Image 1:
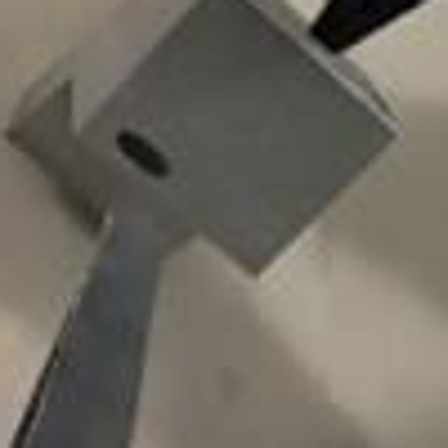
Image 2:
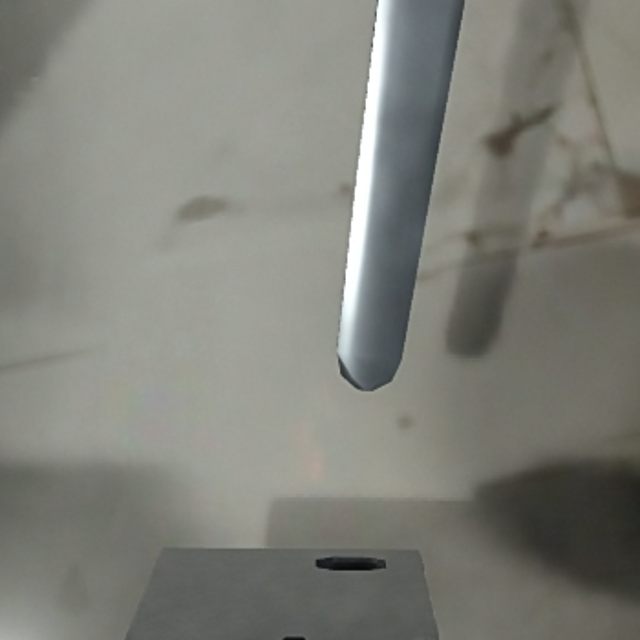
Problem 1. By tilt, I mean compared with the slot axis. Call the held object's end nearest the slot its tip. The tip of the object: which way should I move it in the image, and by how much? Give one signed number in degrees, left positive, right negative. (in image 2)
-8°

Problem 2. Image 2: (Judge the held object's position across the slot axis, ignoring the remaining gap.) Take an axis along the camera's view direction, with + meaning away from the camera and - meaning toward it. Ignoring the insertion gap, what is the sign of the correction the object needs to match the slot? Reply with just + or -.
-

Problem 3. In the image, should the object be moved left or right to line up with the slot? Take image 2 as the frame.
Left

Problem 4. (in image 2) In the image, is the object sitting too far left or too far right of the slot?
Right

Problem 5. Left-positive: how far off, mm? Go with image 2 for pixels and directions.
-2.2 mm

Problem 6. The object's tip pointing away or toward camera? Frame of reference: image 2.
toward

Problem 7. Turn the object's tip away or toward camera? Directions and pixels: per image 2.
away
